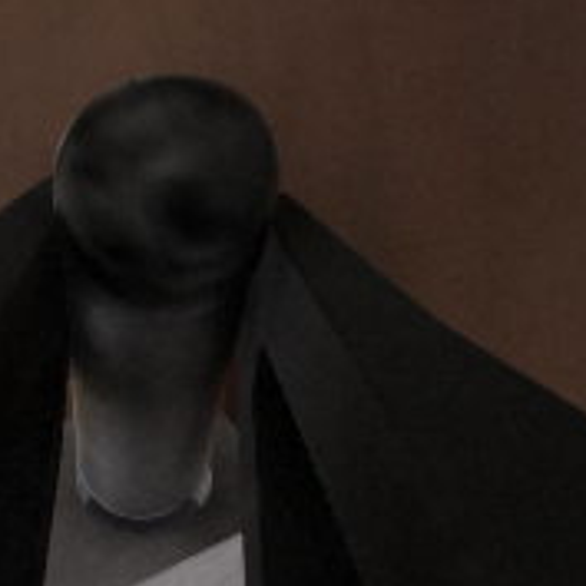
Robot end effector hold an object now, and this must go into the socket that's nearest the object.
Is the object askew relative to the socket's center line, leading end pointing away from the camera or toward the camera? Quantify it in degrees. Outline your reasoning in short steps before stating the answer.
If it were straight, the object would be seen about 37° from end-on
It's seen about 24° from end-on
Its rear end leans 37 - 24 = 13° toward the camera, so its leading end points away from the camera
Final answer: 13° away
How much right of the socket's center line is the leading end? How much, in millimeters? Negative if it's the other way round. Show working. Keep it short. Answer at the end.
Leading end at (140, 470), socket at (143, 476)
Gap along the axis ≈ 1.5 mm
Pushed straight in, it lands at (139, 477)
Its miss has a component of 4.1 px left
Scale that way ≈ 7.81 px/mm
Offset = 4.1 / 7.81 = 0.5 mm
Final answer: -0.5
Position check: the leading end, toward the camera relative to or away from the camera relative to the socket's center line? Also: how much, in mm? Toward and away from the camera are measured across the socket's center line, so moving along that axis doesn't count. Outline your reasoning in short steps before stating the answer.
Leading end at (140, 470), socket at (143, 476)
Gap along the axis ≈ 1.5 mm
Pushed straight in, it lands at (139, 477)
Its miss has a component of 0.5 px toward the camera
Scale that way ≈ 6.24 px/mm
Offset = 0.5 / 6.24 = 0.1 mm
Final answer: 0.1 mm toward
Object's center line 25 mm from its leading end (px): (146, 372)
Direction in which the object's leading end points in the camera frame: [-0.08, 0.61, 0.79]
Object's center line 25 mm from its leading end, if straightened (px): (146, 331)
